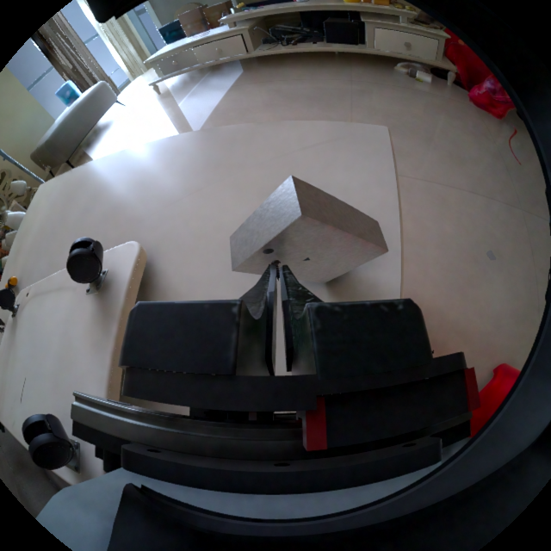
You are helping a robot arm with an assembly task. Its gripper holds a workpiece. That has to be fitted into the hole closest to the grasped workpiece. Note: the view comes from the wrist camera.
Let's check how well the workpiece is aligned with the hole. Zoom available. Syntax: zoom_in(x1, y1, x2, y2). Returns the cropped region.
zoom_in(220, 210, 320, 310)
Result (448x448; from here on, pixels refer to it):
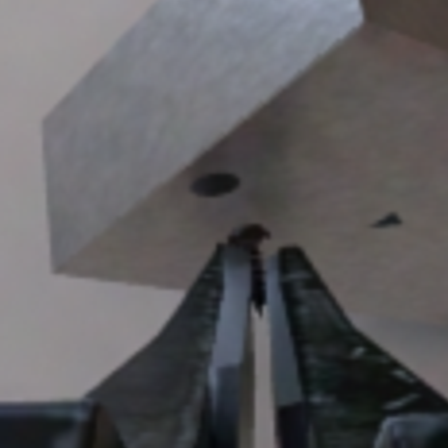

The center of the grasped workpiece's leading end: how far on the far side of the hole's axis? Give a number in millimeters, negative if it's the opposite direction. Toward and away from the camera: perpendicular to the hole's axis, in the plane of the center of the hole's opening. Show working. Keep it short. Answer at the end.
Leading end at (246, 227), hole at (215, 185)
Gap along the axis ≈ 3.4 mm
Pushed straight in, it lands at (243, 206)
Its miss has a component of 25.4 px away from the camera
Scale that way ≈ 3.17 px/mm
Offset = 25.4 / 3.17 = 8.0 mm
=> 8.0

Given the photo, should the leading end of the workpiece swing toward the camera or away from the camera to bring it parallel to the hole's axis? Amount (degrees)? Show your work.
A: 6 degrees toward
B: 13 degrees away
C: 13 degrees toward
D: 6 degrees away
Leading end at (246, 227)
10 mm back along its center line: (257, 297)
If it were straight, that would be at (257, 293)
The difference has a component of 5.5 px away from the camera
At about 2.53 px/mm, that's 5.5 / 2.53 = 2.2 mm
Its back end leans asin(2.2 / 10) = 13° that way, so its leading end points toward the camera
=> B

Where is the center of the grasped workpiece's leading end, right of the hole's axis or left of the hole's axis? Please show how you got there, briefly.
Leading end at (246, 227), hole at (215, 185)
Gap along the axis ≈ 3.4 mm
Pushed straight in, it lands at (243, 206)
Its miss has a component of 24.4 px right
Scale that way ≈ 7.25 px/mm
Offset = 24.4 / 7.25 = 3.4 mm
=> Right

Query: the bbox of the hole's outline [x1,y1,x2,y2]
[189, 172, 240, 196]

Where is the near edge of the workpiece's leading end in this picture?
(246, 223)

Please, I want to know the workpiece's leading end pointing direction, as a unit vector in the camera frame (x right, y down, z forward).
[-0.16, -0.98, 0.14]

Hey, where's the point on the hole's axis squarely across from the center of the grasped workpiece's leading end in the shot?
(218, 207)
